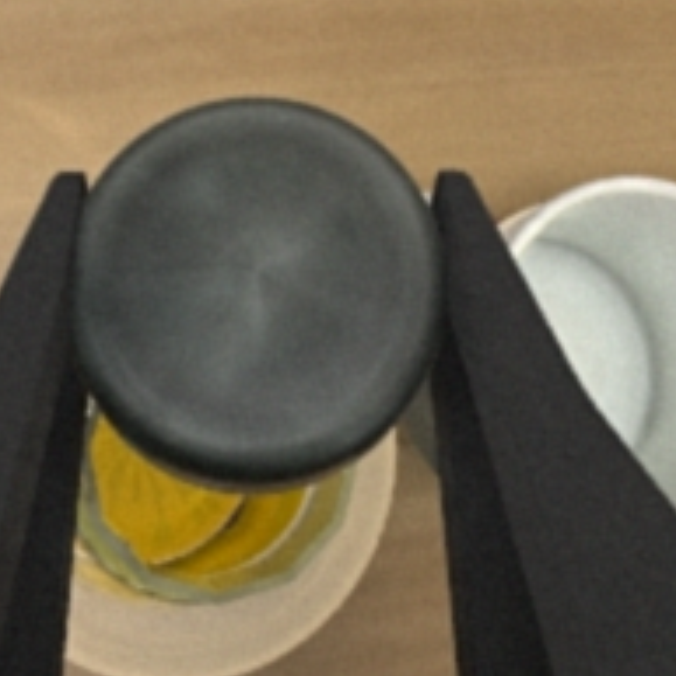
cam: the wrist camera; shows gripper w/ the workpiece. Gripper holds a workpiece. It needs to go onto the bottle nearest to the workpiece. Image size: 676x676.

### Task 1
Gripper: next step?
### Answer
Swing the workpiece's rear end 8° right and 7° down in the image, pivoting on its leading end. Shift the workpiece 1.5 mm left and 16.3 mm down in the image. Then guide it straight on.
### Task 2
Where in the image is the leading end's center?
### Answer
[254, 306]
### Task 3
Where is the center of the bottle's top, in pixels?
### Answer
[221, 449]
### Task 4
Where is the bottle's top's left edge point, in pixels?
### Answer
[78, 450]
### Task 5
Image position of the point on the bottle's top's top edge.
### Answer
[224, 305]
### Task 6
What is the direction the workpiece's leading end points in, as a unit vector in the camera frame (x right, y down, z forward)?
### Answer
[-0.05, 0.41, 0.91]
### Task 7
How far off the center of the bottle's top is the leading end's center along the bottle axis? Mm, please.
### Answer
Can't tell exactly from nearly end-on: about 4 to 21 mm. A side view would help.
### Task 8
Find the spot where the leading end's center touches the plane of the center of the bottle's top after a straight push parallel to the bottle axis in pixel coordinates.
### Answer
[235, 318]
